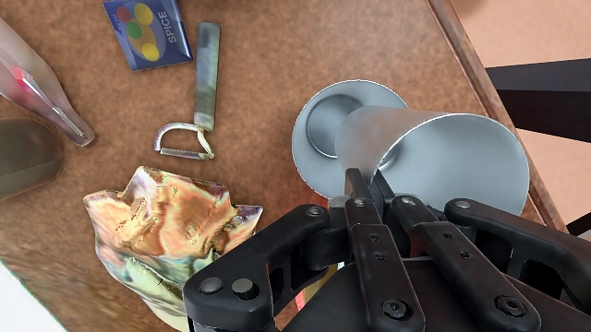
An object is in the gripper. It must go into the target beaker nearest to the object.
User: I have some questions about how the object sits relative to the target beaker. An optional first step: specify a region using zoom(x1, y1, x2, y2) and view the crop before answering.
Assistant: zoom(220, 30, 510, 320)
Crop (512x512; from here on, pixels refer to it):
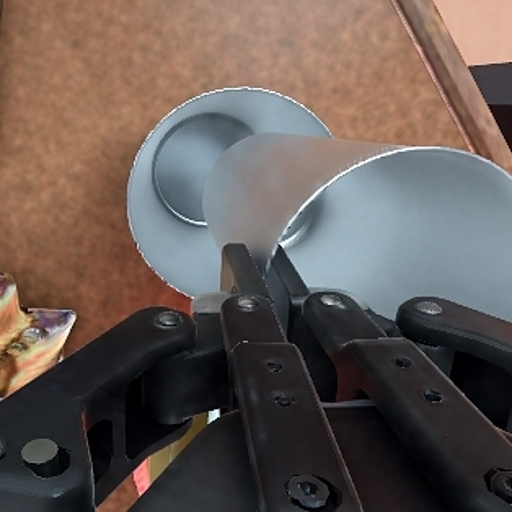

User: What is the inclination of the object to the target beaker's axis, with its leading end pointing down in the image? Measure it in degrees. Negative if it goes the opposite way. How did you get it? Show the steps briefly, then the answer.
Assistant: Leading end at (263, 195)
50 mm back along its center line: (304, 225)
If it were straight, that would be at (290, 216)
The difference has a component of 8.8 px down in the image
At about 2.6 px/mm, that's 8.8 / 2.6 = 3.4 mm
Its back end leans asin(3.4 / 50) = 4° that way, so its leading end points up in the image
So: -4

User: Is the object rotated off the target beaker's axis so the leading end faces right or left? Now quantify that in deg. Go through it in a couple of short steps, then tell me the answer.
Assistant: Leading end at (263, 195)
50 mm back along its center line: (304, 225)
If it were straight, that would be at (290, 216)
The difference has a component of 15.5 px right
At about 2.66 px/mm, that's 15.5 / 2.66 = 5.8 mm
Its back end leans asin(5.8 / 50) = 7° that way, so its leading end points left
So: Left, 7°

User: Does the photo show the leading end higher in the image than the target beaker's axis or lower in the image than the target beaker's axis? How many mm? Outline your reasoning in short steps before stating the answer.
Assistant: Leading end at (263, 195), target beaker at (237, 201)
Gap along the axis ≈ 25.6 mm
Pushed straight in, it lands at (252, 187)
Its miss has a component of 14.3 px up in the image
Scale that way ≈ 1.97 px/mm
Offset = 14.3 / 1.97 = 7.3 mm
So: Higher, 7.3 mm

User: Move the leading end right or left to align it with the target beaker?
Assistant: Left

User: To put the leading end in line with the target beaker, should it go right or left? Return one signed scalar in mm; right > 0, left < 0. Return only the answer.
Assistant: -7.2
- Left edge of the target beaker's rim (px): (128, 201)
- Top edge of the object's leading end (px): (267, 134)
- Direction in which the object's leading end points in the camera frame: [-0.11, -0.30, 0.95]
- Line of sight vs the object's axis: 23°
